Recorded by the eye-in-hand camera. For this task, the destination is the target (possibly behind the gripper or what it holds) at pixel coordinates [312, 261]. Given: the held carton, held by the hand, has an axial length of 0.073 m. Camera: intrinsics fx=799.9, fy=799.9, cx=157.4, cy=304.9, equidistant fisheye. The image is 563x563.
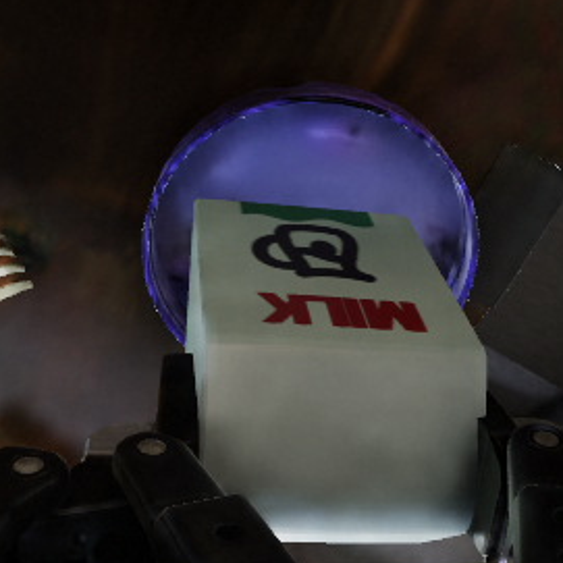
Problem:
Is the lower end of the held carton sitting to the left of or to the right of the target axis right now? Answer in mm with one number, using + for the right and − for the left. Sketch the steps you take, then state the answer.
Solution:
Leading end at [291, 297], target at [312, 261]
Gap along the axis ≈ 25.7 mm
Pushed straight in, it lands at [286, 244]
Its miss has a component of 23.8 px to the left
Scale that way ≈ 3.65 px/mm
Offset = 23.8 / 3.65 = 6.5 mm
Final answer: -6.5
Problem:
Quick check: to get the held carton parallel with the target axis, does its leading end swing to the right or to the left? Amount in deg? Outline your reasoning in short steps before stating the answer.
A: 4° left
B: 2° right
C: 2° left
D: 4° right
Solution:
Leading end at [291, 297]
50 mm back along its center line: [320, 434]
If it were straight, that would be at [304, 440]
The difference has a component of 16.7 px to the right
At about 5.15 px/mm, that's 16.7 / 5.15 = 3.2 mm
Its tail end leans asin(3.2 / 50) = 4° that way, so its leading end points to the left
Final answer: D
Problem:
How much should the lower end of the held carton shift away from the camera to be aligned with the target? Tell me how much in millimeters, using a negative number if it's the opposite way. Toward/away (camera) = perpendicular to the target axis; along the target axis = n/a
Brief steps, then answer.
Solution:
Leading end at [291, 297], target at [312, 261]
Gap along the axis ≈ 25.7 mm
Pushed straight in, it lands at [286, 244]
Its miss has a component of 20.2 px nearer to the camera
Scale that way ≈ 3.15 px/mm
Offset = 20.2 / 3.15 = 6.4 mm
Final answer: 6.4
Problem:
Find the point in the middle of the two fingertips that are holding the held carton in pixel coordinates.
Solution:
[309, 388]
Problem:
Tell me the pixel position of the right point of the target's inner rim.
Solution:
[476, 241]
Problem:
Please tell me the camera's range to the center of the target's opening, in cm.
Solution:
22.1 cm
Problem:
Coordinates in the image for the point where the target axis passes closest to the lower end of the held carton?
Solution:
[320, 315]
